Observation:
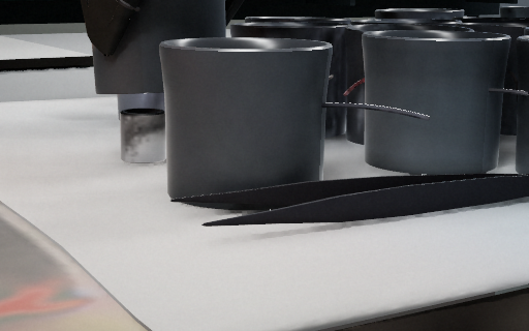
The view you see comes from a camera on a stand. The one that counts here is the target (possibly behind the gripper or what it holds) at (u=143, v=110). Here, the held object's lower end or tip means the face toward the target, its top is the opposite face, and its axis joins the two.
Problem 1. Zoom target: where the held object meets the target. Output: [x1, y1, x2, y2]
[80, 0, 290, 210]
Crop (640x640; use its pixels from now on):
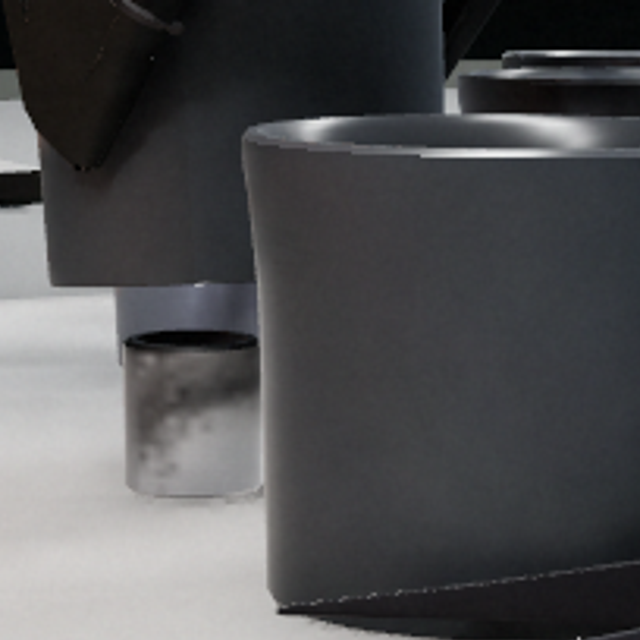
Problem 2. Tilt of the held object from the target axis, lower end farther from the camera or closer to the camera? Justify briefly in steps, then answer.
If it were straight, the held object would be seen about 83° from end-on
It's seen about 88° from end-on
Its top leans 88 - 83 = 5° farther from the camera, so its lower end points closer to the camera
So: closer
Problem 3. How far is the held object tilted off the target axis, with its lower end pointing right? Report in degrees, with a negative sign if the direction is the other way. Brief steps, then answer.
Lower end at x=250, y=275
30 mm back along its center line: x=237, y=44
If it were straight, that would be at x=248, y=43
The difference has a component of 10.6 px left
At about 7.74 px/mm, that's 10.6 / 7.74 = 1.4 mm
Its top leans asin(1.4 / 30) = 3° that way, so its lower end points right
So: +3
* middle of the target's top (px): x=192, y=338
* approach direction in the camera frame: [-0.01, 0.98, 0.19]
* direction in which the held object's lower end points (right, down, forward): [0.05, 0.99, 0.11]
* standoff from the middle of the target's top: 7.1 mm
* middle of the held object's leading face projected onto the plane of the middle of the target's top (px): x=251, y=329
